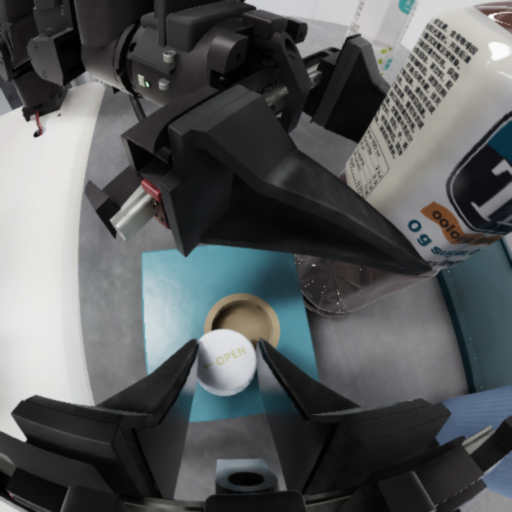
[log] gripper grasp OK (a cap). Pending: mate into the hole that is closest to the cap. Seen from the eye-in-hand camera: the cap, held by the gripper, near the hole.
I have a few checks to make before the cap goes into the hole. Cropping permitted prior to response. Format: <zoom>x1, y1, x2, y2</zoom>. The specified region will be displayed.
<zoom>100, 270, 340, 510</zoom>
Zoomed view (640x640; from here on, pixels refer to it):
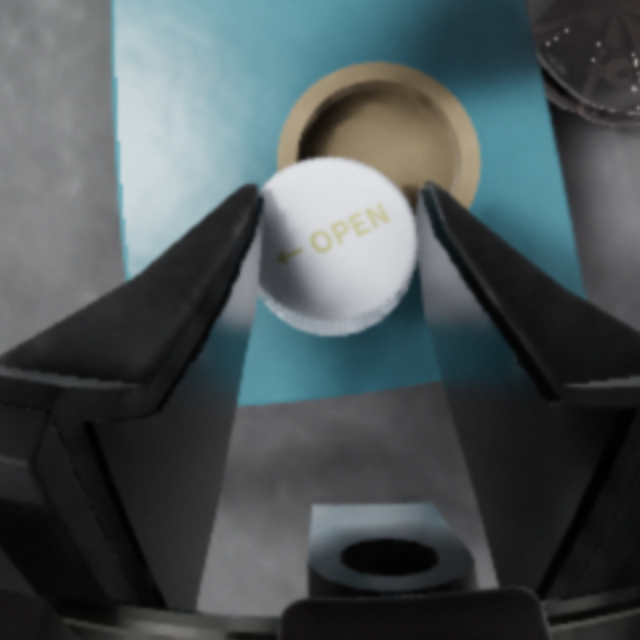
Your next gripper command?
Tilt the cap's top 16 degrees down in the image, pivoting on its bottom. Move the cap 9 mm right and 20 mm up in the image. Then guide it straight in.
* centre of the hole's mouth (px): x=379, y=159
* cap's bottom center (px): x=330, y=258
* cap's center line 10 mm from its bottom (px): x=331, y=243
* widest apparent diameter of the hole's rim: 165 px
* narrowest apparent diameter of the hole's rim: 160 px
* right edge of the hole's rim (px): x=461, y=160
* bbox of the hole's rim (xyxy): [297, 80, 461, 241]
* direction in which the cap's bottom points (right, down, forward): [-0.12, 0.64, 0.76]
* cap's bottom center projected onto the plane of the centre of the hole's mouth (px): x=330, y=258
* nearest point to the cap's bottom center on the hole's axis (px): x=382, y=154
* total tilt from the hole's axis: 16 degrees
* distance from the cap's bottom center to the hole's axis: 22 mm
